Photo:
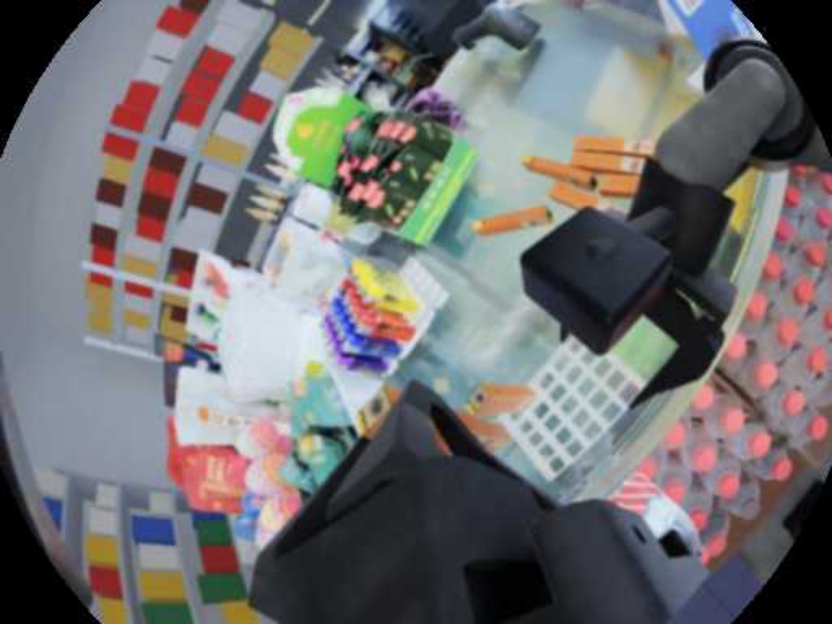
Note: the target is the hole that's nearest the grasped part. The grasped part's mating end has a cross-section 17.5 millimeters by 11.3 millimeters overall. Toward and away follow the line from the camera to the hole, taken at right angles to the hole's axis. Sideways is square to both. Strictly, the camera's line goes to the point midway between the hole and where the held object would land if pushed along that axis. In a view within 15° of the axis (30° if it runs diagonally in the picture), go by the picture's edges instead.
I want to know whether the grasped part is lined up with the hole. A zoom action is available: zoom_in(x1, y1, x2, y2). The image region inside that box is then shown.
zoom_in(420, 340, 630, 550)
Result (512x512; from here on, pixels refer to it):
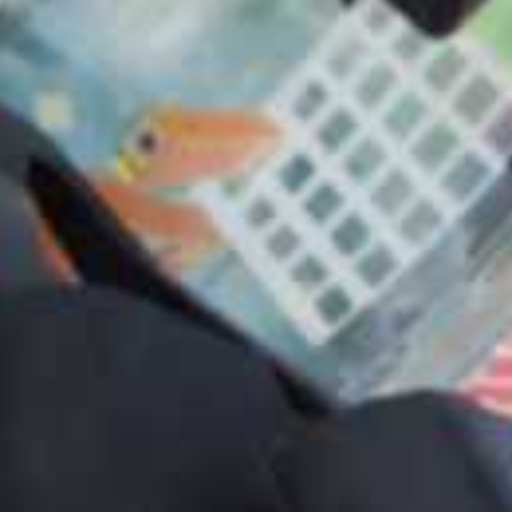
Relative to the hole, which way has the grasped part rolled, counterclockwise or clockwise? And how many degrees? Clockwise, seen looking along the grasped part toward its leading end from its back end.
1° clockwise
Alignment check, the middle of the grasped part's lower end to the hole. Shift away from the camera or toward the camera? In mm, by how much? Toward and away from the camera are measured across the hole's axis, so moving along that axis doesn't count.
1.4 mm away
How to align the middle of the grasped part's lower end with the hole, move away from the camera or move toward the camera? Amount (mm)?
1.4 mm away
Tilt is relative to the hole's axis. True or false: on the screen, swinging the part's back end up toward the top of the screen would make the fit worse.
True
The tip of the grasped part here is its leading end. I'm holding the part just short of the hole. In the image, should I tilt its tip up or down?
Up
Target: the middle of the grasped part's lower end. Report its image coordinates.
(181, 250)
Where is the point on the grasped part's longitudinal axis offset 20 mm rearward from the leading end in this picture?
(131, 239)
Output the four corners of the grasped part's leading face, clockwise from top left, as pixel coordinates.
(141, 253), (198, 206), (223, 245), (164, 293)
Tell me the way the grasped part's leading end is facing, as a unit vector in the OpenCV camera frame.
[0.69, 0.43, 0.58]
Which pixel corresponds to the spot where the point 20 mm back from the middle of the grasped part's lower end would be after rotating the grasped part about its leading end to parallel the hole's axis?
(129, 261)
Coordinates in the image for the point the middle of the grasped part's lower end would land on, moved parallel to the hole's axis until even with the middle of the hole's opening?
(317, 213)
